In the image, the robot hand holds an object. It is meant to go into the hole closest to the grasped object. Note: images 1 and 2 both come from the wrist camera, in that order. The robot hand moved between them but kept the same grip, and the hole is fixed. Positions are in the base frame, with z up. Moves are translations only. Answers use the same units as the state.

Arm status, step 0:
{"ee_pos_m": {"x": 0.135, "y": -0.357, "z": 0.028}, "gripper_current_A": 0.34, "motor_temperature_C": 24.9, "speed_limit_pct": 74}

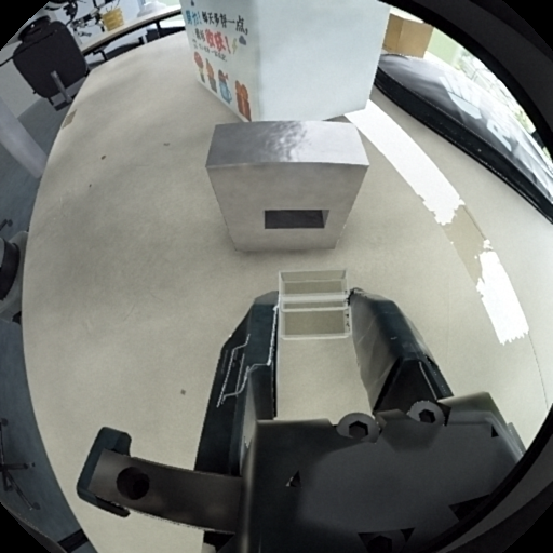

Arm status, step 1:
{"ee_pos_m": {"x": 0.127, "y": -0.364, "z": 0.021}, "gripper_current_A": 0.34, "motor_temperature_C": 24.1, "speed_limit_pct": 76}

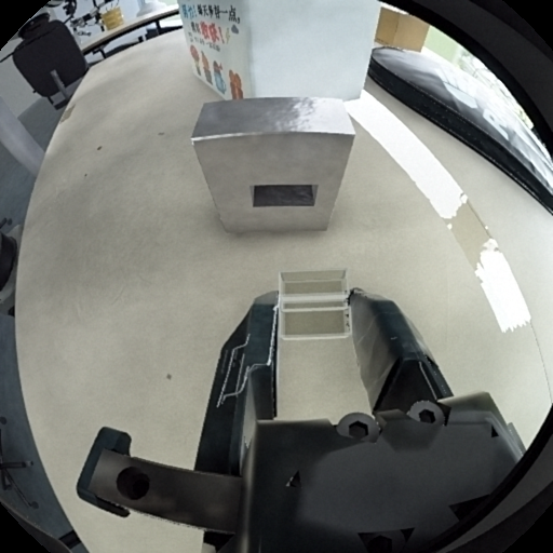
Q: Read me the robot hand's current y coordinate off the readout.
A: -0.364 m
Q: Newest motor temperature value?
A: 24.1 C
